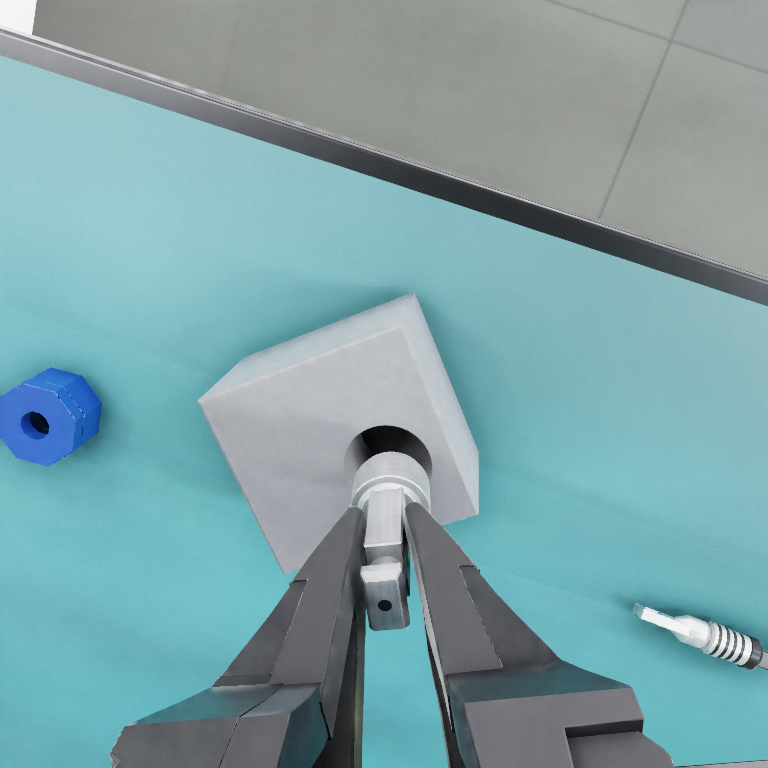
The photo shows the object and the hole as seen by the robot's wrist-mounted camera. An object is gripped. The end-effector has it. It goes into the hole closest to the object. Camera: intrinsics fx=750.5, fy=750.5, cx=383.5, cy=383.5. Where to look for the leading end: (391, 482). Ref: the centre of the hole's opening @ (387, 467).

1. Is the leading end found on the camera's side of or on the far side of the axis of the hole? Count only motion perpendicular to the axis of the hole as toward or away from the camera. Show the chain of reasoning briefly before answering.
Leading end at (391, 482), hole at (387, 467)
Gap along the axis ≈ 13.0 mm
Pushed straight in, it lands at (396, 463)
Its miss has a component of 5.4 px towards the camera
Scale that way ≈ 3.03 px/mm
Offset = 5.4 / 3.03 = 1.8 mm
=> camera's side
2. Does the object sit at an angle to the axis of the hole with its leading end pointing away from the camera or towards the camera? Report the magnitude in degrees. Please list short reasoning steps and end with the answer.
If it were straight, the object would be seen about 26° from end-on
It's seen about 28° from end-on
Its tail end leans 28 - 26 = 2° away from the camera, so its leading end points towards the camera
=> towards, 2°
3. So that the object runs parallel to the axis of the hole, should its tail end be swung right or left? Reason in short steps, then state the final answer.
Leading end at (391, 482)
50 mm back along its center line: (385, 588)
If it were straight, that would be at (367, 579)
The difference has a component of 20.7 px right
At about 4.51 px/mm, that's 20.7 / 4.51 = 4.6 mm
Its tail end leans asin(4.6 / 50) = 5° that way, so its leading end points left
=> left
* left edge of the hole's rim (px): (344, 455)
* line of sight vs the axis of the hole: 25°
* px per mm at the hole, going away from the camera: 3.0
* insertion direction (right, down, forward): [0.12, -0.31, 0.94]
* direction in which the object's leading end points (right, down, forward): [0.04, -0.35, 0.94]
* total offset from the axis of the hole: 2.9 mm
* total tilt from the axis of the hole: 5°
